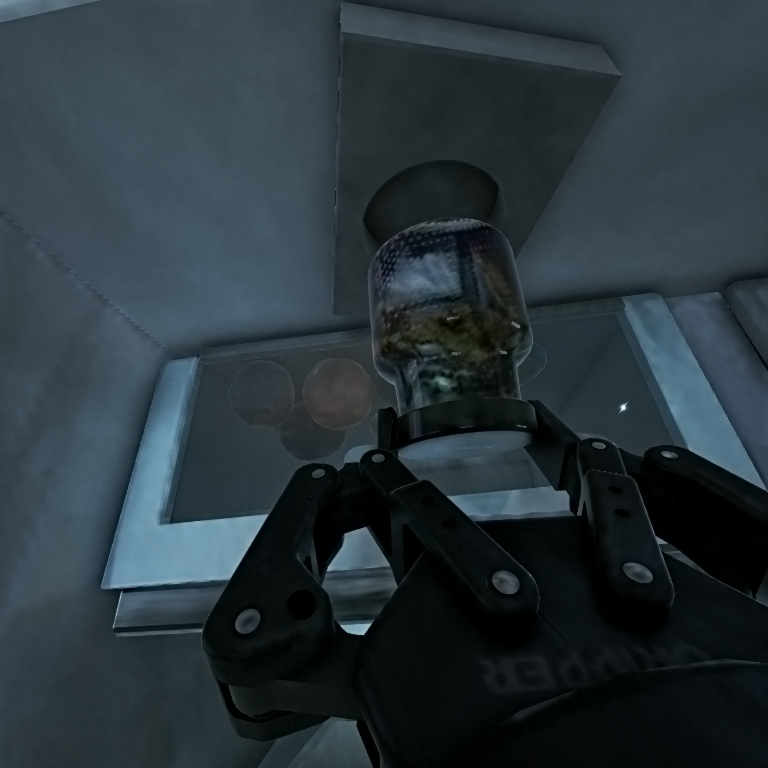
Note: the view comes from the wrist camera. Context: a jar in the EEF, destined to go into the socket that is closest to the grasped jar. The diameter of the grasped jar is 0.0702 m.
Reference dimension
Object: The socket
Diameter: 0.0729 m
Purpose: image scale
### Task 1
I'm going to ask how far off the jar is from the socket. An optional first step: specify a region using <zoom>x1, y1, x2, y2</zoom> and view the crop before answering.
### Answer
<zoom>240, 70, 650, 480</zoom>
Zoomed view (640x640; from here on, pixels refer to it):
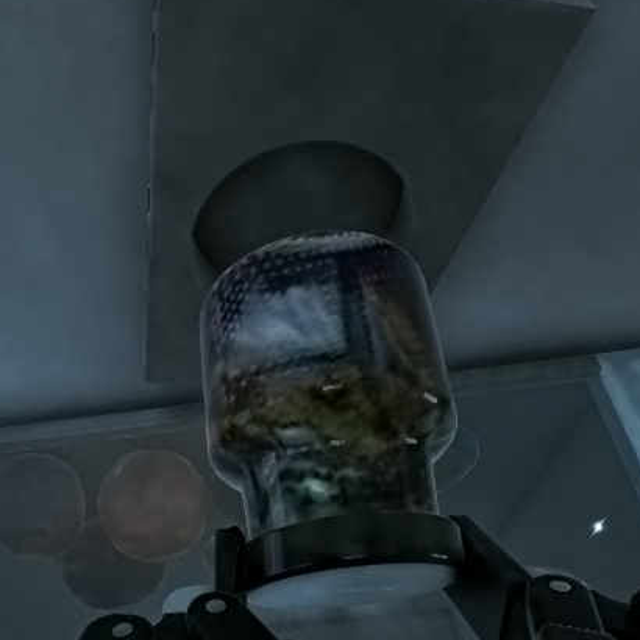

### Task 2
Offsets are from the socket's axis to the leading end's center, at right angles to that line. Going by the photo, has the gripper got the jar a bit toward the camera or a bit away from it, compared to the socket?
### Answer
A bit away from the camera, 4.6 mm.

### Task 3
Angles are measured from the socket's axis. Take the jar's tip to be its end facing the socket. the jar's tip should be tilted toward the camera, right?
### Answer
no

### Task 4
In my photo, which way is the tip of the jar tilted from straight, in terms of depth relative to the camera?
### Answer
Toward the camera

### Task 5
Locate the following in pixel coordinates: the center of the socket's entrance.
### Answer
(300,250)

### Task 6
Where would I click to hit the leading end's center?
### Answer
(308,308)

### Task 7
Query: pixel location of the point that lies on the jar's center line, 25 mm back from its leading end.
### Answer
(318,376)

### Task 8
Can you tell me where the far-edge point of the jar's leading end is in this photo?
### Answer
(317,364)

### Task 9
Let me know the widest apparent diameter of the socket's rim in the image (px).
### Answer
231 px

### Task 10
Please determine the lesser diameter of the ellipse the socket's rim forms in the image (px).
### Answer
183 px

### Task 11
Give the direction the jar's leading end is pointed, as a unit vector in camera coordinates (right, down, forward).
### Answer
[-0.07, -0.93, 0.36]

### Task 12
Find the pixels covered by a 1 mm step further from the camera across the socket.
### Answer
2.5

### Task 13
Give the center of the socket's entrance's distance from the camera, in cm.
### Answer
21.0 cm

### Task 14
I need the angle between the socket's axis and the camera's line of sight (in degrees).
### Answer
41 deg

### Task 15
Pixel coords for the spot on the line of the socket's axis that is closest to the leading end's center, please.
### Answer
(308,297)

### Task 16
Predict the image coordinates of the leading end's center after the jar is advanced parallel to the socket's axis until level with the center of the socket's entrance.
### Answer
(301,262)
